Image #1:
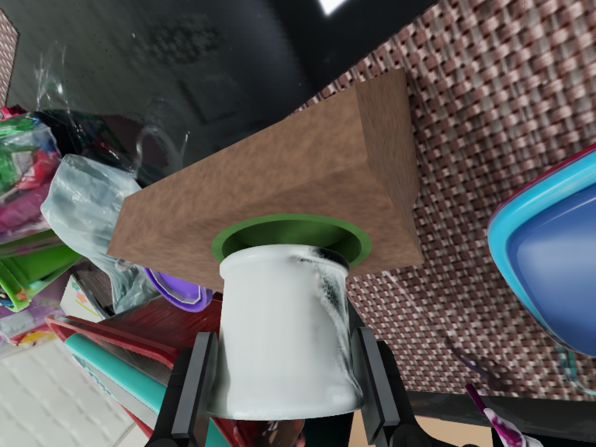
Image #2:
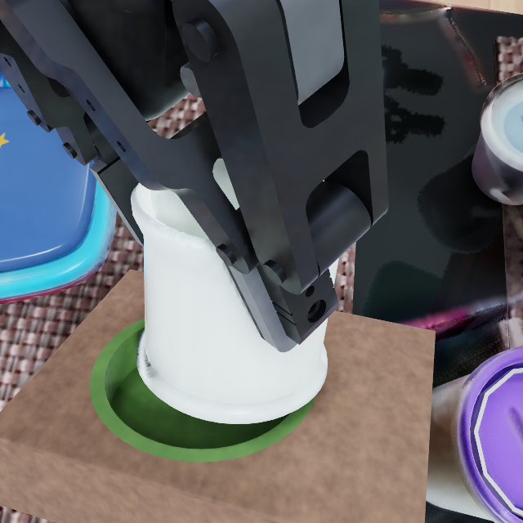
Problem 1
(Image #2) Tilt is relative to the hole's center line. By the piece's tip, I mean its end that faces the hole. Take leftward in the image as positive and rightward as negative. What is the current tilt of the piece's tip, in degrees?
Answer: 3°
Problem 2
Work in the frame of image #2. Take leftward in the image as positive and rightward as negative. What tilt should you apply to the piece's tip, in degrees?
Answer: -3°
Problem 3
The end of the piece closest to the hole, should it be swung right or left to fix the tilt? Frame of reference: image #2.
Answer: It should be swung right.
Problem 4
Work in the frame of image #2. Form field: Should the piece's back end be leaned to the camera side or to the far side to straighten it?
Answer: The back end should be leaned 2° to the camera side.
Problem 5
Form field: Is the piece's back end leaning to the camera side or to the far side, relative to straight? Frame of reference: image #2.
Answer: The back end leans 2° to the far side.
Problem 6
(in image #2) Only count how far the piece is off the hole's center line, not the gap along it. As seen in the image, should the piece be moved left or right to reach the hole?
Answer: Left
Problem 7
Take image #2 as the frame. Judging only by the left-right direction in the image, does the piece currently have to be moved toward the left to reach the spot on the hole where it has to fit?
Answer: Yes
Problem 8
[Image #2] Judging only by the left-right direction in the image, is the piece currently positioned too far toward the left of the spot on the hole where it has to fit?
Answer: No
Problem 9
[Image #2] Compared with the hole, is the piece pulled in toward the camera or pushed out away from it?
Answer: Pushed out
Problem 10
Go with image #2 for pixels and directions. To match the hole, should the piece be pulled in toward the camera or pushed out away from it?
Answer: Pulled in
